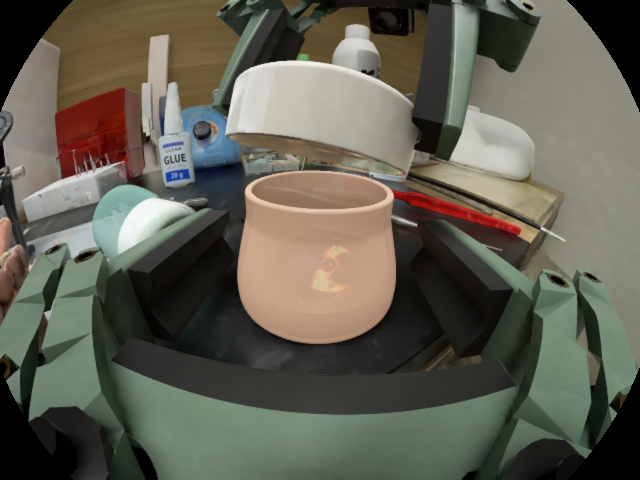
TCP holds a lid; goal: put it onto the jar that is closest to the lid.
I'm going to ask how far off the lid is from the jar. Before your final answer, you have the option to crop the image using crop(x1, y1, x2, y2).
crop(210, 0, 480, 270)
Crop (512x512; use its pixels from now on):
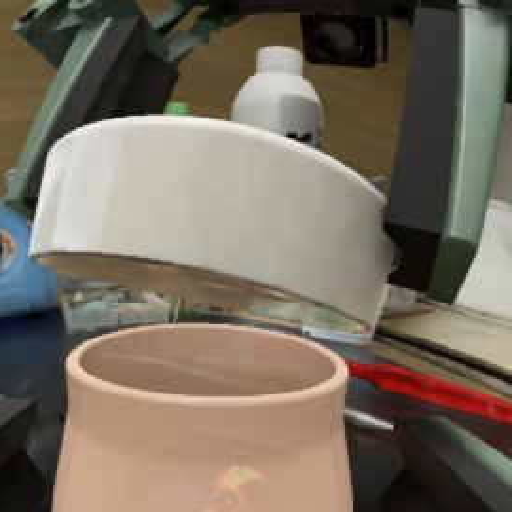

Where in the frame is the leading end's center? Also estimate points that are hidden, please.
[200, 293]

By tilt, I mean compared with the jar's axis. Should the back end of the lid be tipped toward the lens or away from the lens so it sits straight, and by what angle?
Toward the lens, 12°

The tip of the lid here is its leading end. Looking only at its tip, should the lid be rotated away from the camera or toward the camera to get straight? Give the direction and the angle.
Away from the camera, 12°

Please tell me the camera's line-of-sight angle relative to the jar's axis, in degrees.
75

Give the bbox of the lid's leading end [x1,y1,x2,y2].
[27, 254, 372, 334]

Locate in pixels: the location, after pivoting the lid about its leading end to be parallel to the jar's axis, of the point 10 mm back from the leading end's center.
[202, 233]

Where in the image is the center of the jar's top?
[208, 350]

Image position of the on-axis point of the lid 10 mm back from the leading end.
[213, 236]

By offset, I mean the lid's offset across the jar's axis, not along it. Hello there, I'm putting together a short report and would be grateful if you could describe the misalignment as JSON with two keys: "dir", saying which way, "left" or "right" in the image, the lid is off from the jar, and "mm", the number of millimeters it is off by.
{"dir": "left", "mm": 1.6}

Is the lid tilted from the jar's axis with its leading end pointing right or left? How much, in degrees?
10 degrees left

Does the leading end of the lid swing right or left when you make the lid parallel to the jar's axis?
right

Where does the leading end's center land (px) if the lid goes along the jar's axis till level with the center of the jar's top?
[198, 354]

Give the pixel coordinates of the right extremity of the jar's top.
[345, 358]

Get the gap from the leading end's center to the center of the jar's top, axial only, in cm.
1.06
